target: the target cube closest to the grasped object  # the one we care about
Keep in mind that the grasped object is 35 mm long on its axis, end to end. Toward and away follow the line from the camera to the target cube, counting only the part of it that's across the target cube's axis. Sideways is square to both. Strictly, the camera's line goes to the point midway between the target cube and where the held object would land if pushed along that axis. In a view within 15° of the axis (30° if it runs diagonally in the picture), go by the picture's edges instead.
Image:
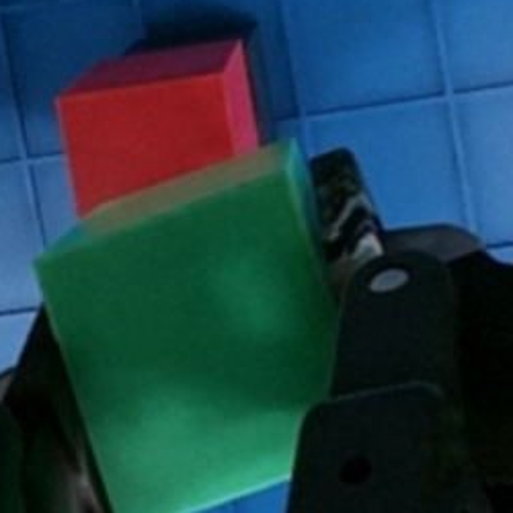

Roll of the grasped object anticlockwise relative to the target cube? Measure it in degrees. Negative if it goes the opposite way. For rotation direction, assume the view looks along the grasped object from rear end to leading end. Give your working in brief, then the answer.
Across its leading end, its midline runs from [130, 309] to [330, 238]
Matched to the target cube, that would run from [126, 289] to [335, 258]
So it's rolled about 11° anticlockwise
Answer: 11
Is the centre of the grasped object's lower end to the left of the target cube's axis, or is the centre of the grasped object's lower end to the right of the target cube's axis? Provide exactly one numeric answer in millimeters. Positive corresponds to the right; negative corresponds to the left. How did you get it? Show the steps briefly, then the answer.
Leading end at [230, 273], target cube at [153, 169]
Gap along the axis ≈ 31.7 mm
Pushed straight on, it lands at [247, 200]
Its miss has a component of 99.7 px to the right
Scale that way ≈ 4.99 px/mm
Offset = 99.7 / 4.99 = 20.0 mm
Answer: 20.0
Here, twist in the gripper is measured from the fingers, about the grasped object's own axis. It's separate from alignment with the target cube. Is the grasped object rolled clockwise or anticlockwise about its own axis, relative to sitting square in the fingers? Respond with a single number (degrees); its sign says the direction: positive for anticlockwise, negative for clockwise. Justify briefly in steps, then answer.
Across its leading end, its midline runs from [130, 309] to [330, 238]
Square in the fingers, that would run from [131, 312] to [329, 235]
So it's rolled about 2° clockwise
Answer: -2
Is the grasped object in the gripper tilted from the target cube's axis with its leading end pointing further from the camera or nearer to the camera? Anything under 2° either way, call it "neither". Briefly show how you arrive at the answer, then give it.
Leading end at [230, 273]
30 mm back along its center line: [207, 337]
If it were straight, that would be at [205, 380]
The difference has a component of 38.0 px nearer to the camera
At about 7.34 px/mm, that's 38.0 / 7.34 = 5.2 mm
Its rear end leans asin(5.2 / 30) = 10° that way, so its leading end points further from the camera
Answer: Further
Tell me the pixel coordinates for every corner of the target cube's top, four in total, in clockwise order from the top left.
[53, 96], [224, 70], [254, 242], [84, 265]
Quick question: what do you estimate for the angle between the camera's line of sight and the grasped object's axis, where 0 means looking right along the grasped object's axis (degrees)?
16°
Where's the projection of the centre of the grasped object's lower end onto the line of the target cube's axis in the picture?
[115, 234]
